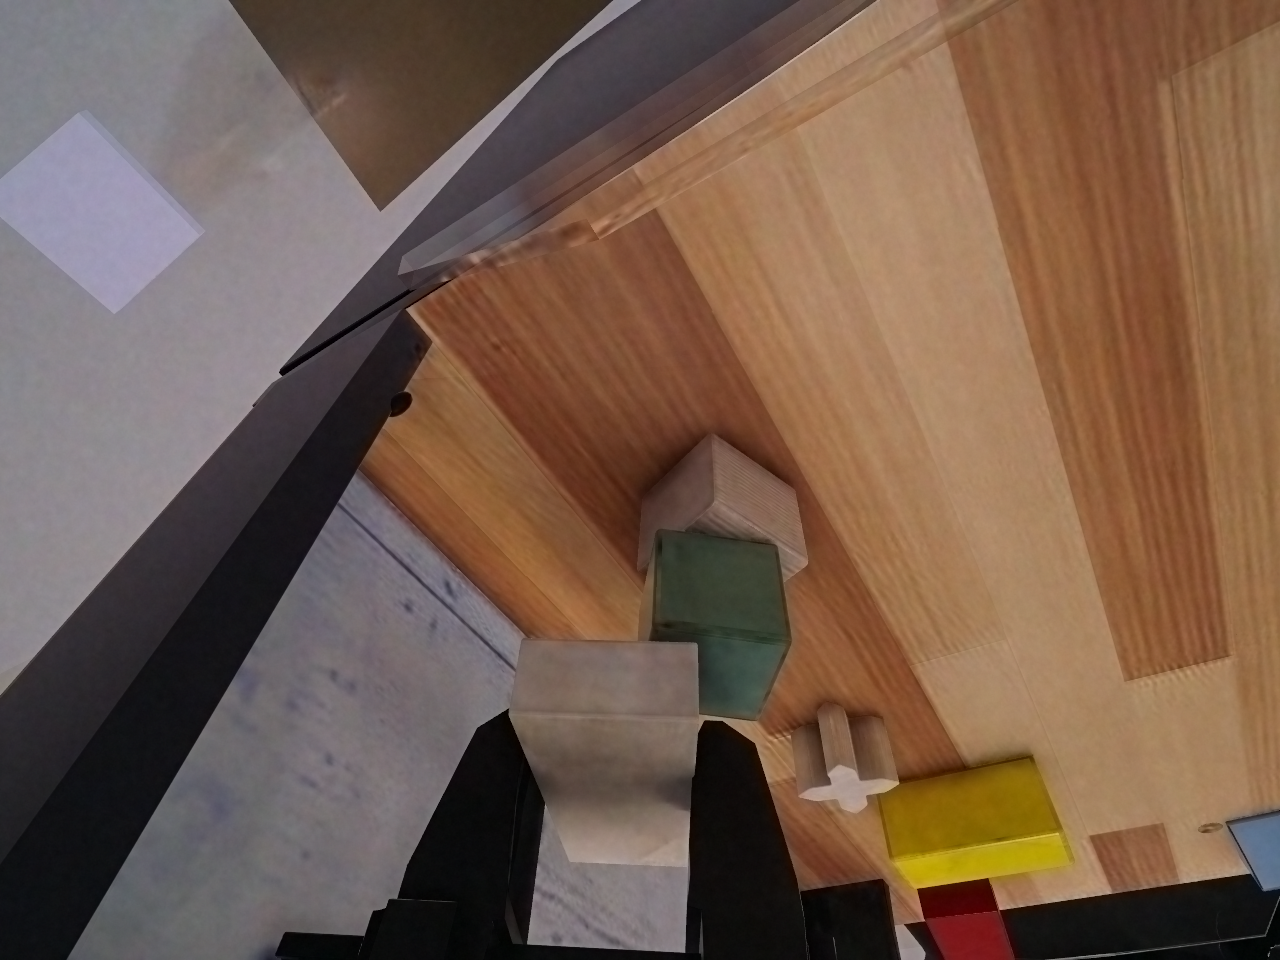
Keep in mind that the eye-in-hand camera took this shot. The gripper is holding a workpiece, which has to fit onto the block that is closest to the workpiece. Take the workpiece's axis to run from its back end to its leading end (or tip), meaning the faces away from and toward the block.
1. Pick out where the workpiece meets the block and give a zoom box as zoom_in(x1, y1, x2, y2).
zoom_in(360, 440, 880, 960)
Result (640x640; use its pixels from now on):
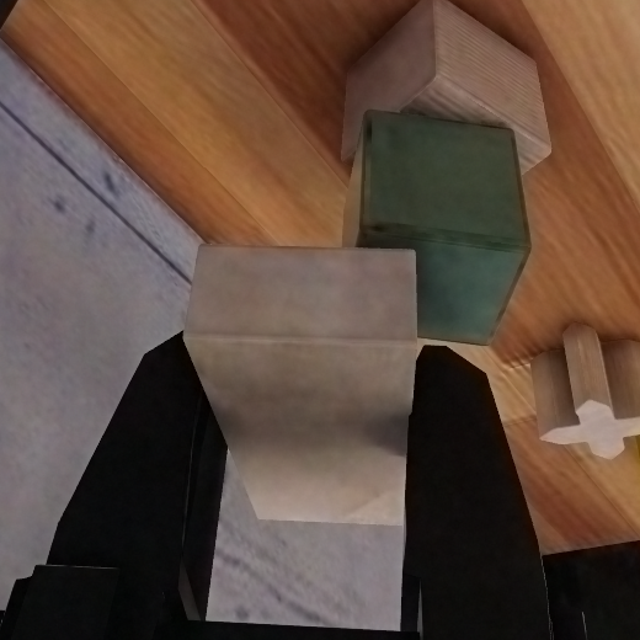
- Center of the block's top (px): (429, 292)
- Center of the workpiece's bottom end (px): (322, 370)
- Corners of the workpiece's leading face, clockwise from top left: (198, 240), (415, 246), (402, 454), (264, 448)
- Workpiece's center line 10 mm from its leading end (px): (319, 430)
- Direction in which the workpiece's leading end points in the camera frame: [0.05, -0.75, 0.66]
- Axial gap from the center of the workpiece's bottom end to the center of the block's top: 8.5 mm
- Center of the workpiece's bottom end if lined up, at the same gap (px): (431, 336)
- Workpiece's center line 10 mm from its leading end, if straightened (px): (318, 426)
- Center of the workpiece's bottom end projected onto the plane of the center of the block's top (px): (326, 328)
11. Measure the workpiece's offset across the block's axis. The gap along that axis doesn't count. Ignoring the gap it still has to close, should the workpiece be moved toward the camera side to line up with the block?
Yes
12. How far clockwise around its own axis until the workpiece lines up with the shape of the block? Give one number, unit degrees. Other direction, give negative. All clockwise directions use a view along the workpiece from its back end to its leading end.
8.9
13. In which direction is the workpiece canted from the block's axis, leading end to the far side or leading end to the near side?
Near side
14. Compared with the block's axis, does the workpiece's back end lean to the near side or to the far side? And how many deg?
Far side, 9.9 degrees
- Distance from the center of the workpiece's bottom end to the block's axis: 21.7 mm
